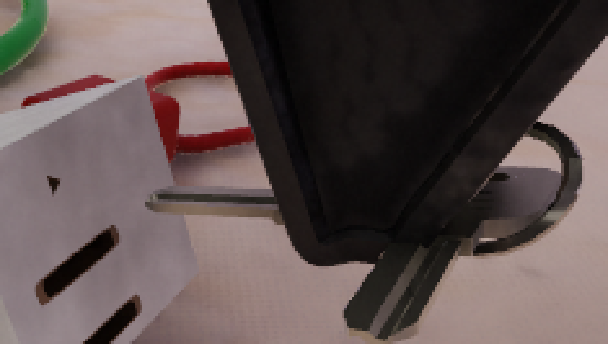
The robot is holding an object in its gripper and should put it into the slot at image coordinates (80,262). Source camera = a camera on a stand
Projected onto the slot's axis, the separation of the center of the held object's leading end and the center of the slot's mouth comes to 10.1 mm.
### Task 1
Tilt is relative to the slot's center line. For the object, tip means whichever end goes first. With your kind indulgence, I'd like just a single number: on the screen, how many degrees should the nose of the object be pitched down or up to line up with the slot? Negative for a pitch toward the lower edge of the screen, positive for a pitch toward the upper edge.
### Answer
-10°
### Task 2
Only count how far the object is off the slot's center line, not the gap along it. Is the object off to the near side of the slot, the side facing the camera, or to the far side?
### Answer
far
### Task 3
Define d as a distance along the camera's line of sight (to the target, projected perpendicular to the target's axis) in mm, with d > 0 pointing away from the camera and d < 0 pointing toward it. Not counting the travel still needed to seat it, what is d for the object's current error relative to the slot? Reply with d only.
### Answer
4
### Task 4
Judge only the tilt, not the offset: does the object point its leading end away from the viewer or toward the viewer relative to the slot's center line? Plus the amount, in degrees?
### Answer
toward, 4 deg
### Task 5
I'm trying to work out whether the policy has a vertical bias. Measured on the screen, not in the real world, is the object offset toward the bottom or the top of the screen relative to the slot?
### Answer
Top
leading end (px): (149, 199)
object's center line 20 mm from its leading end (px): (299, 205)
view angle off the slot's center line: 53 deg
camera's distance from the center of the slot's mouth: 10.4 cm
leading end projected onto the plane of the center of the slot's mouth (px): (89, 208)
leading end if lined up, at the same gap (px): (141, 255)
